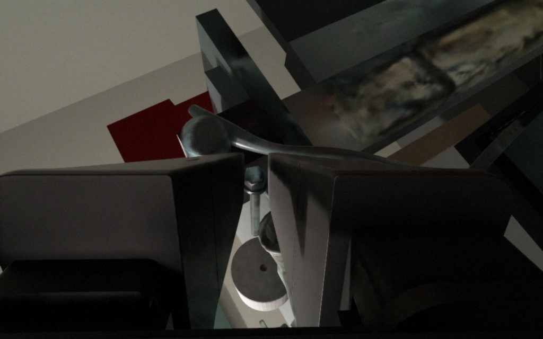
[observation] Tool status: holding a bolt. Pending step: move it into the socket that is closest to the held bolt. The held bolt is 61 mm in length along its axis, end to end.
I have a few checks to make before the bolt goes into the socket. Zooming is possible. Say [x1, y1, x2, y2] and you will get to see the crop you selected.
[210, 180, 310, 280]
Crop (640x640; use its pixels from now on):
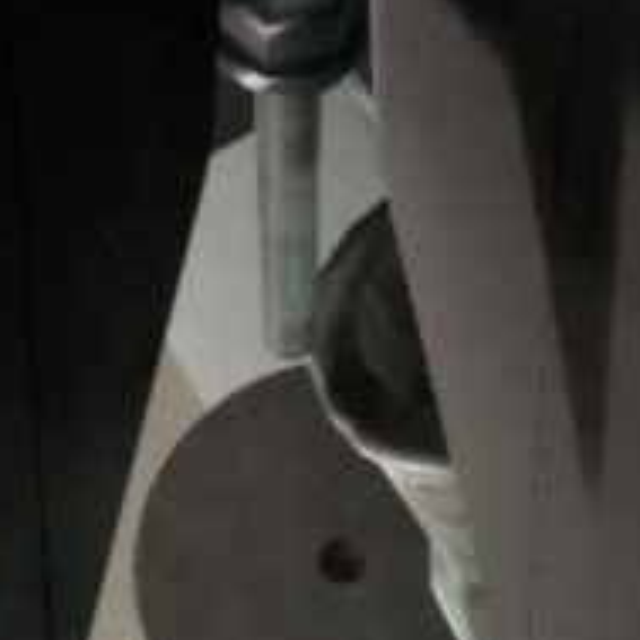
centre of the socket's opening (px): (342, 560)
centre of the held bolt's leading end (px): (290, 337)
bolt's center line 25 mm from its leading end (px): (288, 213)
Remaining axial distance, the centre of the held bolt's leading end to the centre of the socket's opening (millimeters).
Can't tell exactly from nearly end-on: probably 61 to 87 mm. A side view would help.
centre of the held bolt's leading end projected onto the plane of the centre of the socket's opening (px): (326, 563)
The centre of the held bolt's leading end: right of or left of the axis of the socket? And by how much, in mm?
1.7 mm left
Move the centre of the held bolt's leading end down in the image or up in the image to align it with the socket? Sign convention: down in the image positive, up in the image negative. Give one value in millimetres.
-0.3
